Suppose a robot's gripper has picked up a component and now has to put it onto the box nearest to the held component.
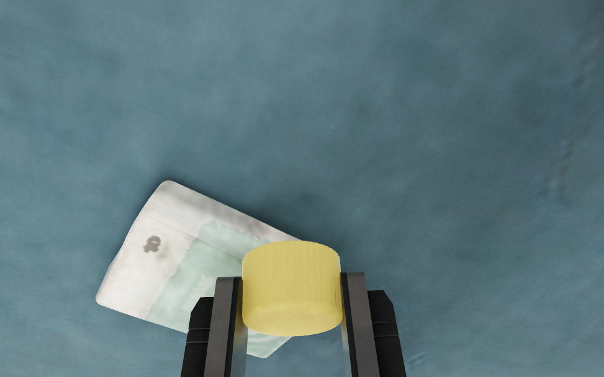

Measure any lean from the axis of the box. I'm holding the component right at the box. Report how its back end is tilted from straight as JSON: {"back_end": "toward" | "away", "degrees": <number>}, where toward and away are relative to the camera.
{"back_end": "away", "degrees": 20.0}

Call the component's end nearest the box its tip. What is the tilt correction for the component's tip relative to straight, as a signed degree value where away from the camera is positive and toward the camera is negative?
+20.0°

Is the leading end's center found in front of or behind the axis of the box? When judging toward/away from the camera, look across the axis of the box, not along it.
In front

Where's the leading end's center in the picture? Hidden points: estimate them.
(291,261)

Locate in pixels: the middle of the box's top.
(214,300)

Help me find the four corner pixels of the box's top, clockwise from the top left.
(143,215), (337,296), (266,363), (92,304)

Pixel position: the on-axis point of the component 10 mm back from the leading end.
(291,291)

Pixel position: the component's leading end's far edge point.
(286,279)

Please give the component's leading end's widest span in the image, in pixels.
98

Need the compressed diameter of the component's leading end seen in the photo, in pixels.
40

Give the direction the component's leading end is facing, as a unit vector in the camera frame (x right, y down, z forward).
[-0.02, -0.89, 0.45]

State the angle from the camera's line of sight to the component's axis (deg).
65.8

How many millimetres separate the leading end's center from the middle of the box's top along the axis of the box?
7.7 mm

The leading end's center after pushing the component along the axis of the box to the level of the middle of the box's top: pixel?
(290,244)
